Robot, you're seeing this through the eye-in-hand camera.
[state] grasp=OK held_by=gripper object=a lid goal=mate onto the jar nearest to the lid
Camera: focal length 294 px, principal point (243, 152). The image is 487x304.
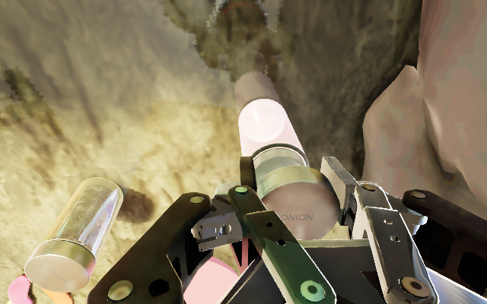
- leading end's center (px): (291, 199)
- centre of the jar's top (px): (279, 181)
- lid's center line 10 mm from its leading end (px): (295, 213)
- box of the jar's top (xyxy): [249, 156, 308, 203]
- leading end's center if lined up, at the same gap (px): (288, 214)
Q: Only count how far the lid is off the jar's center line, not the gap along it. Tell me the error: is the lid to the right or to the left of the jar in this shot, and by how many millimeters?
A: To the right, 3.5 millimeters
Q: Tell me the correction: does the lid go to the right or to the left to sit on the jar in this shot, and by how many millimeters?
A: To the left, 3.5 millimeters
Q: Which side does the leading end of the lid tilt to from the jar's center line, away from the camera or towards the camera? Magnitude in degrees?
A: away, 0.8 degrees
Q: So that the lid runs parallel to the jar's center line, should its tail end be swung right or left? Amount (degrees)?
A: right, 1.0 degrees
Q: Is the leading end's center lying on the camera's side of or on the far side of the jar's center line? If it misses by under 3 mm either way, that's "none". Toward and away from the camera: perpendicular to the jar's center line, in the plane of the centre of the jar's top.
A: camera's side
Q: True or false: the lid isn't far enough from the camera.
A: True
